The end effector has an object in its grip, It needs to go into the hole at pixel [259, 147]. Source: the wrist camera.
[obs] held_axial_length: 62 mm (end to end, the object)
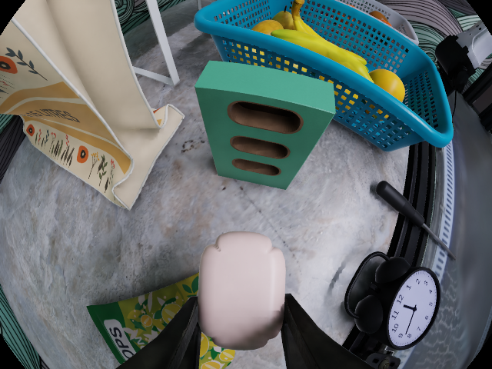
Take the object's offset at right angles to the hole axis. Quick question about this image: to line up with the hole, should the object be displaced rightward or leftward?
It should be displaced leftward.
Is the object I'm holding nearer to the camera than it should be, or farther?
It's nearer than it should be.
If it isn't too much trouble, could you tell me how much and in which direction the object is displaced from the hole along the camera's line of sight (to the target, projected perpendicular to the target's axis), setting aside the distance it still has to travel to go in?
29.0 mm toward the camera
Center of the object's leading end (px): (243, 231)
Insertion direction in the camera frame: [0.21, -0.92, 0.33]
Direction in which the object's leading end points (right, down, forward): [0.04, -0.94, 0.35]
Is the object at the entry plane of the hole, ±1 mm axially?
No
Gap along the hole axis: 65.3 mm
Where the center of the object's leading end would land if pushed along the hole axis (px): (266, 125)
